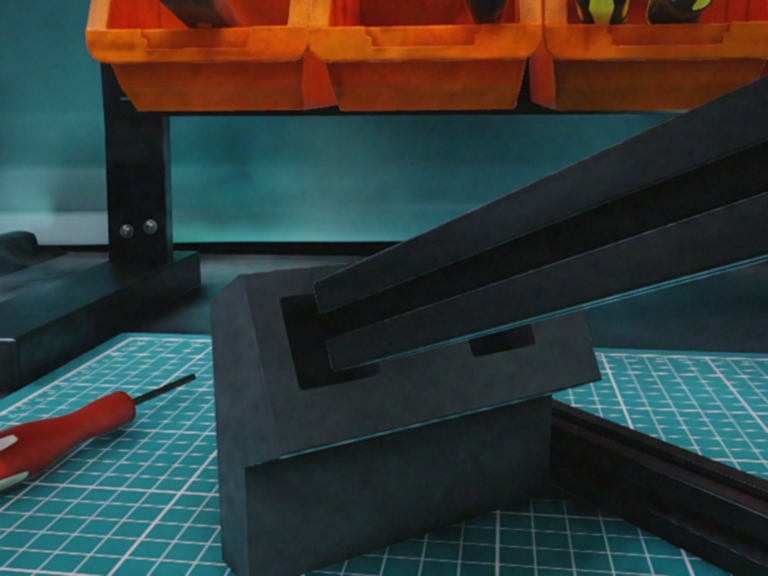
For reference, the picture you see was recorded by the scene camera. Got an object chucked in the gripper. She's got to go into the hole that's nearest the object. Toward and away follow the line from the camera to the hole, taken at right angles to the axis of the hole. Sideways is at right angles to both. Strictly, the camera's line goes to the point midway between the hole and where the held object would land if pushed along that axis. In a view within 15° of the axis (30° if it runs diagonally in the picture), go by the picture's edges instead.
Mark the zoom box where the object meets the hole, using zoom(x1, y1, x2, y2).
zoom(160, 100, 540, 480)
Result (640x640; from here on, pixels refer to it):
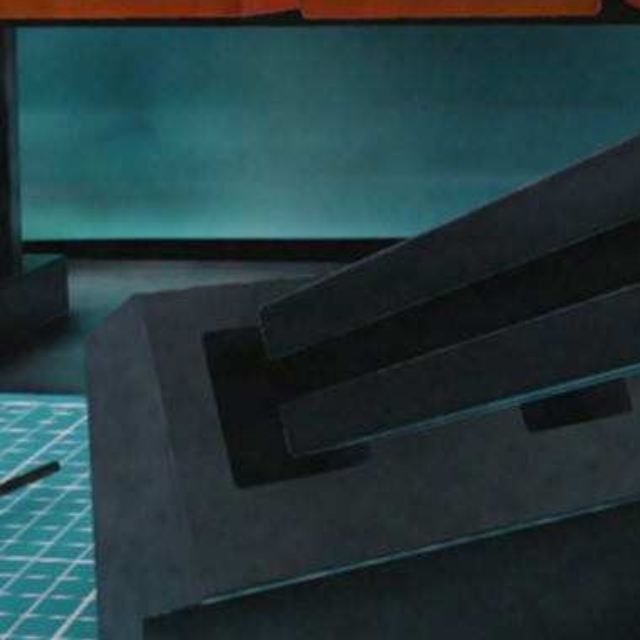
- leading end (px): [337, 370]
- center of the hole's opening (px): [288, 399]
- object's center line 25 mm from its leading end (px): [451, 330]
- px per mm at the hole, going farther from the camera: 6.2
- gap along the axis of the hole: 15 mm
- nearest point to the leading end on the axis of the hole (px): [338, 372]
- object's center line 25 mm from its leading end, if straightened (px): [436, 316]
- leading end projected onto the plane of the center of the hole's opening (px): [287, 397]
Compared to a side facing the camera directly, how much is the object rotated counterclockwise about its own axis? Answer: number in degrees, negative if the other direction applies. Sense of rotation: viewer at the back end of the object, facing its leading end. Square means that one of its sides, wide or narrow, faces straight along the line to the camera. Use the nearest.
-8
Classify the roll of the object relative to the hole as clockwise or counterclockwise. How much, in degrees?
2° counterclockwise
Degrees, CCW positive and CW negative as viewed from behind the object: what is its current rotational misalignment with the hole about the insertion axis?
2°
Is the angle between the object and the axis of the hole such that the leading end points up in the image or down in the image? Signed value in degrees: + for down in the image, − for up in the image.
-5
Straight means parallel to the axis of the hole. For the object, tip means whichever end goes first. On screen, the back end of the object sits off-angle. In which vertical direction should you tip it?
Up
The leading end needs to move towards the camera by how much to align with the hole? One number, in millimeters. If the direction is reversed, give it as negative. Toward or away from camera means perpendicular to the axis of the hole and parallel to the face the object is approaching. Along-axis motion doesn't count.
0
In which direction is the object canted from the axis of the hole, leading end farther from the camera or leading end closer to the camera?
closer
